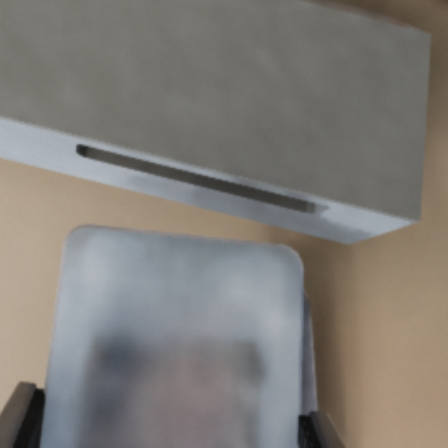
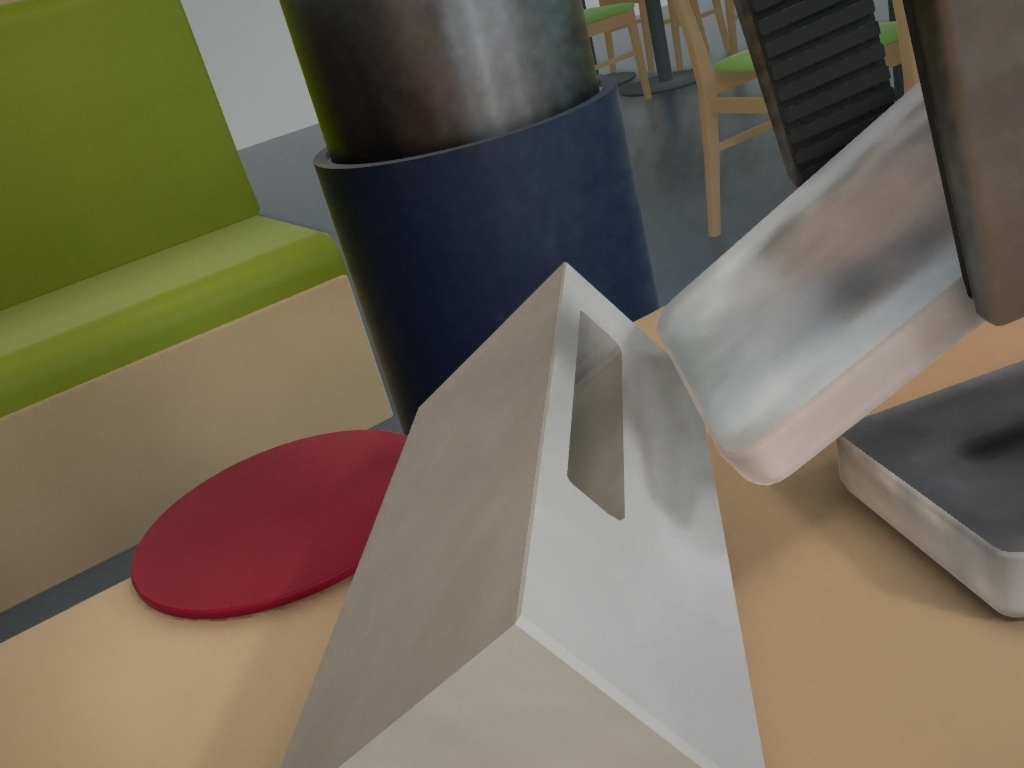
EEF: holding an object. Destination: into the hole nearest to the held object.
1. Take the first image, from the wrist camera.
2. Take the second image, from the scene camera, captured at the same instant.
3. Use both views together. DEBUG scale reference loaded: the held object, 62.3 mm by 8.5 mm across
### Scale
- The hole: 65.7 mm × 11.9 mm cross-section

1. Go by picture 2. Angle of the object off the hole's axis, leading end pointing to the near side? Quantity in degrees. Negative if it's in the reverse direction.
8

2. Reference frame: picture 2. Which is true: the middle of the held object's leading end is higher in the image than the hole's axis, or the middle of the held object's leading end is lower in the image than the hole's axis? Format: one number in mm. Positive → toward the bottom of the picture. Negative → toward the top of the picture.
10.6

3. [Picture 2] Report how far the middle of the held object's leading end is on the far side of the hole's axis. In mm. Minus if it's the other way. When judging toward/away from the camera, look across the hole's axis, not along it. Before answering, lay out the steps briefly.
Picture 2: leading end at x=695, y=396, hole at x=599, y=400
Picture 1: leading end at x=183, y=235, hole at x=200, y=180
Let g be the gap along the axis, d the offset away from picture 2's camera, and s the offset downward in picture 2
s ≈ 10.6 mm
In picture 2 it looks 13.0 mm out along the axis: 0.94 g + 0.34 d - 0.01 s = 13.0
In picture 1 it looks -1.5 mm across the axis (right is positive): 0.87 d - 0.5 s = -1.5
Solving: g = 12.4 mm, d = 4.4 mm
Answer: 4.4

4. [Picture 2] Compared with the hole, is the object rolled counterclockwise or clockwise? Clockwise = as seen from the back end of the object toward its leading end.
Counterclockwise
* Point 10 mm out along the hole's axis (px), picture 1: x=193, y=219
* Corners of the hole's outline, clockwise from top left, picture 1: x=76, y=143, x=332, y=207, x=315, y=215, x=75, y=155
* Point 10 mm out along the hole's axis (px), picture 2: x=639, y=364
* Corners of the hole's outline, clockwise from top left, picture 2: x=580, y=309, x=621, y=346, x=625, y=527, x=566, y=479
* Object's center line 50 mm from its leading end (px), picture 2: x=932, y=196
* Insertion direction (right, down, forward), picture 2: [-0.66, 0.64, 0.39]
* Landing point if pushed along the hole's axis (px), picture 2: x=644, y=439
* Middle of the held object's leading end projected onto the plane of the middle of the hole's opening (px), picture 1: x=192, y=189

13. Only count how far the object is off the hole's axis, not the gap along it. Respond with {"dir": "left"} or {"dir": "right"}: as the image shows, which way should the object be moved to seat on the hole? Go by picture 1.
{"dir": "right"}

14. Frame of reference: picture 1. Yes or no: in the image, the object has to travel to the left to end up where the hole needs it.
No
